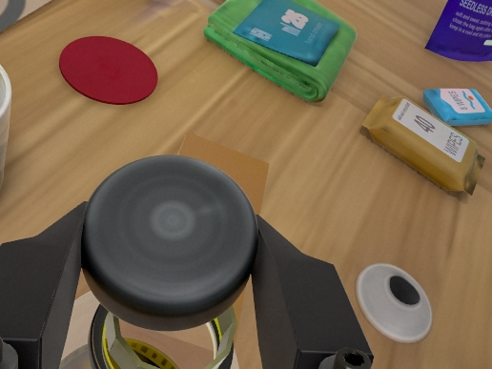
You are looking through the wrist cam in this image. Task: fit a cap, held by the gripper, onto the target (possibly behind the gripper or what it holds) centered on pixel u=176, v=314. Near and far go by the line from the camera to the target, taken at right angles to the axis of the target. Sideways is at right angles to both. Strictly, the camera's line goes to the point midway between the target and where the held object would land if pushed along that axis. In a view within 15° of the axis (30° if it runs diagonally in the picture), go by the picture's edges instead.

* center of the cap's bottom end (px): (168, 248)
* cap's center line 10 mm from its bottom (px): (171, 227)
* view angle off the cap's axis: 27 degrees
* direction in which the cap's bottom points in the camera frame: [-0.17, 0.61, 0.78]

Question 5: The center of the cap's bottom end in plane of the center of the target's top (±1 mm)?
no
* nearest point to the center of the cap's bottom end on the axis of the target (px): (206, 262)
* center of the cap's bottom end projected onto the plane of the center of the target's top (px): (143, 301)
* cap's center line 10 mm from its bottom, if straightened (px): (180, 224)

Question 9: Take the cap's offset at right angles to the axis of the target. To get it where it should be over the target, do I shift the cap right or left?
right

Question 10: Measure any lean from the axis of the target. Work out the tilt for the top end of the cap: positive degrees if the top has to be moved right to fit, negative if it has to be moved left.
+8°

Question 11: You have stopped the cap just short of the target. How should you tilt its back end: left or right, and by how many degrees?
Right, 8°

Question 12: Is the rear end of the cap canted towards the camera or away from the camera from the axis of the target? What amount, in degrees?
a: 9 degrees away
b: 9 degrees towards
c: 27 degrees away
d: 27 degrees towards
b
